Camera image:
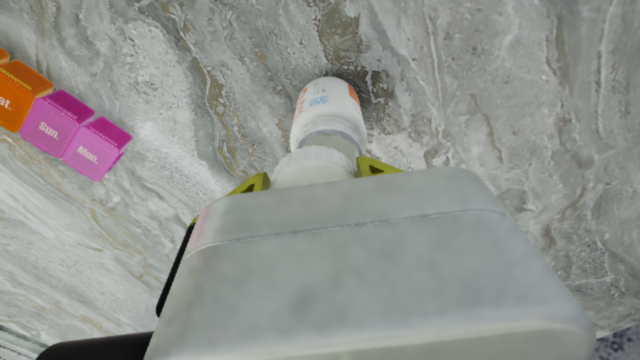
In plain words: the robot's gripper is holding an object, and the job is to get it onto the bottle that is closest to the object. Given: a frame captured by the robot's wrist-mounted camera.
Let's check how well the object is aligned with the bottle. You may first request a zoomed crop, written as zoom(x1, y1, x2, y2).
zoom(250, 100, 400, 250)
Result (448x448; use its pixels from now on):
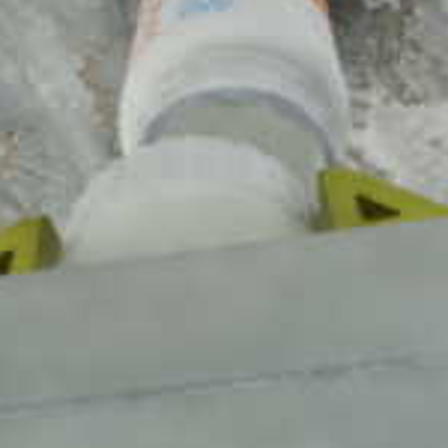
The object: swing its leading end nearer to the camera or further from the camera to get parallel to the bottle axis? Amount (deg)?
7° nearer
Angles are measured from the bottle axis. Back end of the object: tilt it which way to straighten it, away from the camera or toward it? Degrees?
Away from the camera, 7°
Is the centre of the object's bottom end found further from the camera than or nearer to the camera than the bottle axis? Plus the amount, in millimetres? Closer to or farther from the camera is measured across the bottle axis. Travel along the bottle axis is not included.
3.5 mm further
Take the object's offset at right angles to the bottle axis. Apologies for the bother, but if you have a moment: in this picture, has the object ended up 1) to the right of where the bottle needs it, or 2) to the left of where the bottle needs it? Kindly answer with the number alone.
2
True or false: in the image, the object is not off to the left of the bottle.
False
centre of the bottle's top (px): (234, 183)
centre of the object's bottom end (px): (195, 260)
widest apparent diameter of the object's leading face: 264 px
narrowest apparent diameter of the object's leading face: 234 px
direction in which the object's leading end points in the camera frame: [-0.02, -0.43, 0.90]
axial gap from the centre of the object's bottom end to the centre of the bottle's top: 18.3 mm
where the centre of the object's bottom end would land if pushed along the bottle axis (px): (198, 200)
